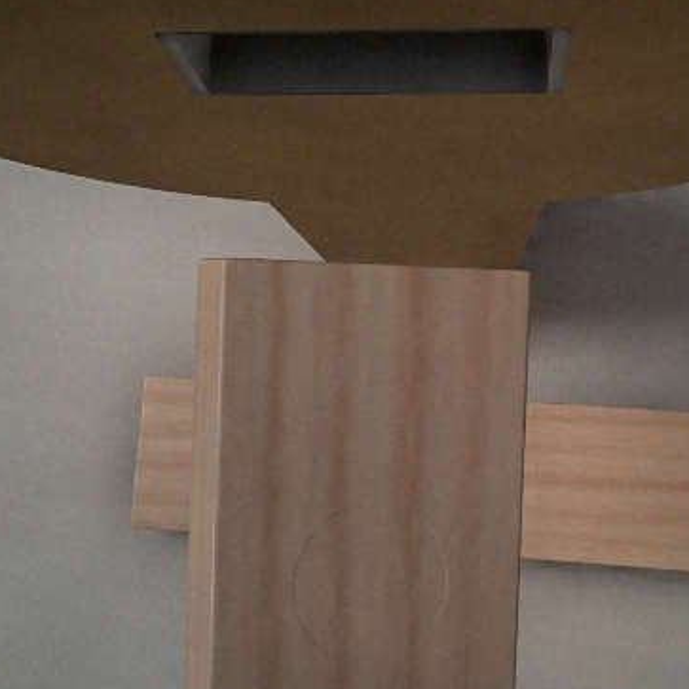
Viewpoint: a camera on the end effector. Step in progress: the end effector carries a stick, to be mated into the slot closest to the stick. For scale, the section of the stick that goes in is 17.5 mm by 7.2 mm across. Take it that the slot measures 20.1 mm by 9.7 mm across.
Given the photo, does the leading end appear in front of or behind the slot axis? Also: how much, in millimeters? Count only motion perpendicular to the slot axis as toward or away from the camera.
Behind, 2.1 mm

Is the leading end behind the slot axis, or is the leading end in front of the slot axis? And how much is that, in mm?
Behind, 2.1 mm

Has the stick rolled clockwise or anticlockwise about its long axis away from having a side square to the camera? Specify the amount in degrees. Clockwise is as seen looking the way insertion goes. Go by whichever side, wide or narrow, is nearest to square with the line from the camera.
Clockwise, 17°

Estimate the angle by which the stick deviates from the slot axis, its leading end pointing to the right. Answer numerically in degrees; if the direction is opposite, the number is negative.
1

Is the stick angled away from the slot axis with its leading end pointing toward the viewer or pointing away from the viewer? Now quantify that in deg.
Toward, 10°

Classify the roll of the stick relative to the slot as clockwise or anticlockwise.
Clockwise

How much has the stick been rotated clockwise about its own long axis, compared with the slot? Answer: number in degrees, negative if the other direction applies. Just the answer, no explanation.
23
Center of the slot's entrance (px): [369, 64]
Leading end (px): [363, 263]
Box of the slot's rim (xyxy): [172, 30, 553, 93]
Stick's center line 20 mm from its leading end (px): [349, 618]
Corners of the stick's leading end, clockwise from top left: [197, 257], [223, 255], [533, 270], [484, 271]
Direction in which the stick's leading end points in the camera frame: [0.04, -1.00, -0.02]
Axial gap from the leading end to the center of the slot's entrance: 10.9 mm
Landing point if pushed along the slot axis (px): [367, 76]
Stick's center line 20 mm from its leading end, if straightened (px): [356, 627]
